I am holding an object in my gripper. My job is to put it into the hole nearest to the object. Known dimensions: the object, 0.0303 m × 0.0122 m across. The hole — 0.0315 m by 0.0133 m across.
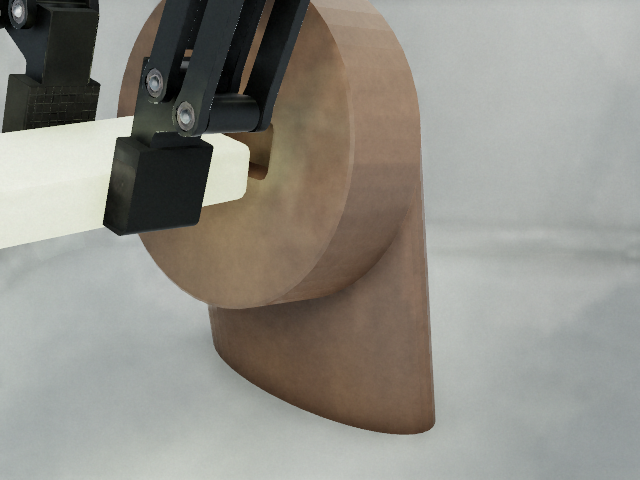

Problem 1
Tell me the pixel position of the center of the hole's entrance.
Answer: (221,137)
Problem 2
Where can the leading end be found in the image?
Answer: (211,152)
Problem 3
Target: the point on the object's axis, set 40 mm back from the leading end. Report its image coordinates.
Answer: (55,178)
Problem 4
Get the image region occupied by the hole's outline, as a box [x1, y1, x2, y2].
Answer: [172, 96, 275, 182]
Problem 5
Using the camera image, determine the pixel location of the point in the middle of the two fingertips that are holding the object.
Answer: (96,178)
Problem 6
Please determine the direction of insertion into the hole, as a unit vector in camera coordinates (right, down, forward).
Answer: [0.67, -0.06, 0.74]
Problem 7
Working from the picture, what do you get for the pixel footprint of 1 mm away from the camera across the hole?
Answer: 3.0
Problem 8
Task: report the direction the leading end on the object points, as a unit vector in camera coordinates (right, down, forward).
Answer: [0.71, -0.18, 0.68]
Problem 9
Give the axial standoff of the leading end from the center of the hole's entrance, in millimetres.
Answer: 3.7 mm
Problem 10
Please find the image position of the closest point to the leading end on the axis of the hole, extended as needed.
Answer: (209,137)
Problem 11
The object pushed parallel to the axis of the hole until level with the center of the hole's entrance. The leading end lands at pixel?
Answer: (223,152)
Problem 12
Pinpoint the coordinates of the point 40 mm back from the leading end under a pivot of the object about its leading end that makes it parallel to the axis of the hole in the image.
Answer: (61,153)
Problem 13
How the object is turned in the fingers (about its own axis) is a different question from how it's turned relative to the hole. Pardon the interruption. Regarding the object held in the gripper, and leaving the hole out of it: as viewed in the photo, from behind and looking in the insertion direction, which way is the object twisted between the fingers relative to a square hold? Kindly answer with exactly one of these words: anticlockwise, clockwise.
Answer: anticlockwise
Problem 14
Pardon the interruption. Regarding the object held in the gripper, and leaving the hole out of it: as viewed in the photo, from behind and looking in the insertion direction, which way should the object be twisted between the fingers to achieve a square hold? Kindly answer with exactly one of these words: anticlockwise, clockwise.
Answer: clockwise
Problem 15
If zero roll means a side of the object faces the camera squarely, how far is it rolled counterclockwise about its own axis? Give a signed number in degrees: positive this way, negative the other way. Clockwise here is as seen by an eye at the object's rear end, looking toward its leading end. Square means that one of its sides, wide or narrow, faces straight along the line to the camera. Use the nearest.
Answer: -23.5
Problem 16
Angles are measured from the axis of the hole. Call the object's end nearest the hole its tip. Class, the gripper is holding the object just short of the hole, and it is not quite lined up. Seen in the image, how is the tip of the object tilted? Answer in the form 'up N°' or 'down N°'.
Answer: up 7.2°
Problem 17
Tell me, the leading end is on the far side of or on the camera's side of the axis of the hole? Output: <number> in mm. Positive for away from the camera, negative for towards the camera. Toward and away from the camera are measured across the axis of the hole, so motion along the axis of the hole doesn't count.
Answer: -0.5
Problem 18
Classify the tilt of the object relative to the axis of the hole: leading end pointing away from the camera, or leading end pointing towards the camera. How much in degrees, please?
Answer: towards, 3.9°
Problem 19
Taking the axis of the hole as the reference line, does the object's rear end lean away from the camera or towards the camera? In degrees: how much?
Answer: away, 3.9°
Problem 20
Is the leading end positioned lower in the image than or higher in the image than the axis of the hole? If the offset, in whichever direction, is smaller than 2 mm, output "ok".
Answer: lower
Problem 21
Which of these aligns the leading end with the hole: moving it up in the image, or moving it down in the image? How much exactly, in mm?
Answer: up, 3.2 mm
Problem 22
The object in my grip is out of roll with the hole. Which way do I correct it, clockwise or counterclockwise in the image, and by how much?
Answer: Counterclockwise, by 5.1°.
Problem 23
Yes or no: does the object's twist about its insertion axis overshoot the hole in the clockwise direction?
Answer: Yes
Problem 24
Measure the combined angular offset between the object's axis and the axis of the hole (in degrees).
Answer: 8.2°
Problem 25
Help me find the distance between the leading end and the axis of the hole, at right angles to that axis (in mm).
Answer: 3.3 mm
